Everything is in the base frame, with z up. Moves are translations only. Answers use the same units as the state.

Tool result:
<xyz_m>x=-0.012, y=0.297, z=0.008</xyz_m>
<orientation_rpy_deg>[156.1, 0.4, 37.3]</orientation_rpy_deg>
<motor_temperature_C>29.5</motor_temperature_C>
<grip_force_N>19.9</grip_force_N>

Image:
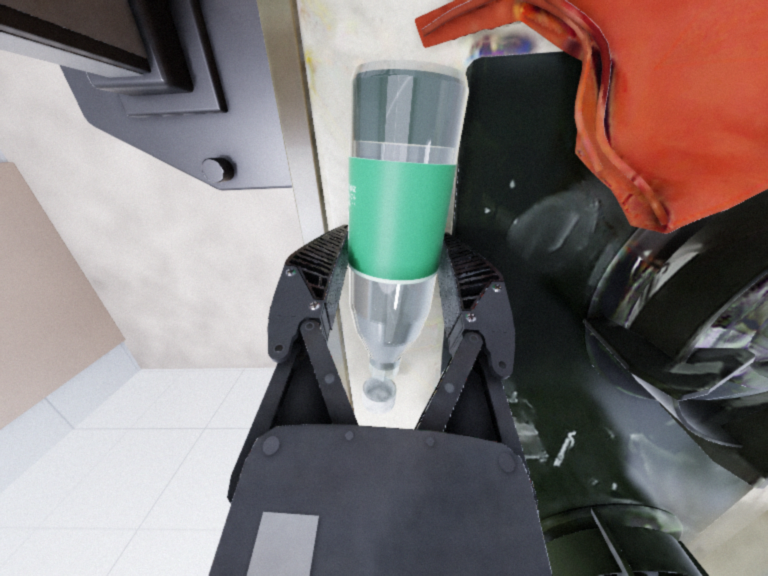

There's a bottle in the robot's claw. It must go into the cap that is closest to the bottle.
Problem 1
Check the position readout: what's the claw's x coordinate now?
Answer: -0.012
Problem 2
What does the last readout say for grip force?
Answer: 19.9 N
